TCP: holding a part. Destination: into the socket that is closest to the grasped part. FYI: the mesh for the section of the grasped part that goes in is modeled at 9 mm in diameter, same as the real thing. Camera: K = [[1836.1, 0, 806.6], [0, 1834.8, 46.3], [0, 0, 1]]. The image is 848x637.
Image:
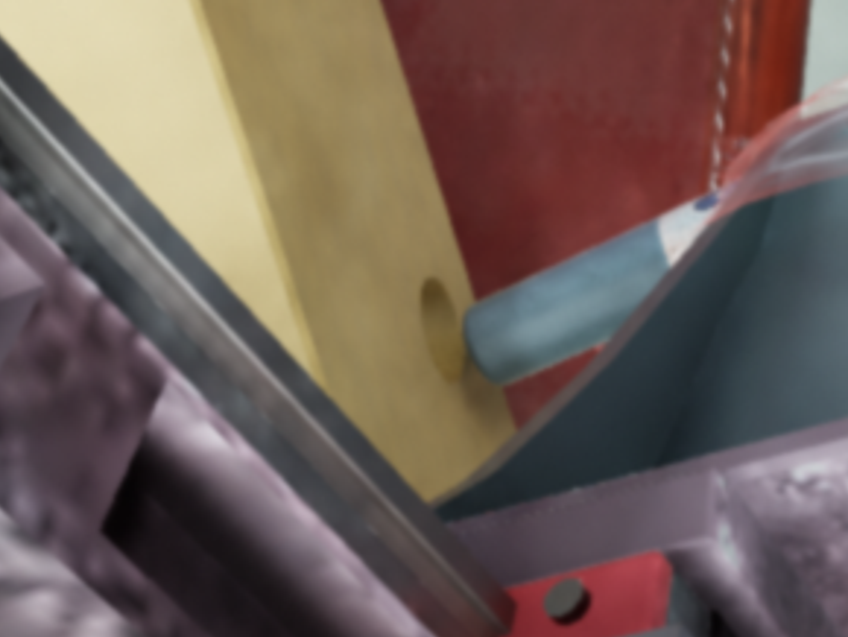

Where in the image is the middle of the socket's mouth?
(442, 330)

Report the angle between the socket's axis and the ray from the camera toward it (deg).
71.2 deg

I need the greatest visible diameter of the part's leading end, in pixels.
88 px

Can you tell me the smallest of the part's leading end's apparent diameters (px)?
35 px

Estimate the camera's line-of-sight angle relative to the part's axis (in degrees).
67.3 deg

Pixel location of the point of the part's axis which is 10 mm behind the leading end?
(570, 307)

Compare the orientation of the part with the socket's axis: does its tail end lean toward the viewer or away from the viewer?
toward

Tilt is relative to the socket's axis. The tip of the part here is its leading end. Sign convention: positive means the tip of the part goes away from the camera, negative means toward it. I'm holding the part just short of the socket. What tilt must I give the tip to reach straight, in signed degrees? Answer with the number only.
-5.1

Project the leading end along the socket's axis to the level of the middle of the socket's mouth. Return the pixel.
(438, 358)

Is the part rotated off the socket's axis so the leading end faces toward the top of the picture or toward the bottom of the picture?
down

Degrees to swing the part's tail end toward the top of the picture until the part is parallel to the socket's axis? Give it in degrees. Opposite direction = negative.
-9.4

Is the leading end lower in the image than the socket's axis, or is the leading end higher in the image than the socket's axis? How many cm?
lower, 0.27 cm

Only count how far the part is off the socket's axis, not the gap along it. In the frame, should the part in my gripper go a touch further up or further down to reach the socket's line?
up

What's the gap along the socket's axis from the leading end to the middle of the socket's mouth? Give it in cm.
0.45 cm

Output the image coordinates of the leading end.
(482, 347)

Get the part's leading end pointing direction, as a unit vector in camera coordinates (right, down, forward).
[-0.89, 0.42, 0.17]

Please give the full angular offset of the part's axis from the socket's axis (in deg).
10.7 deg
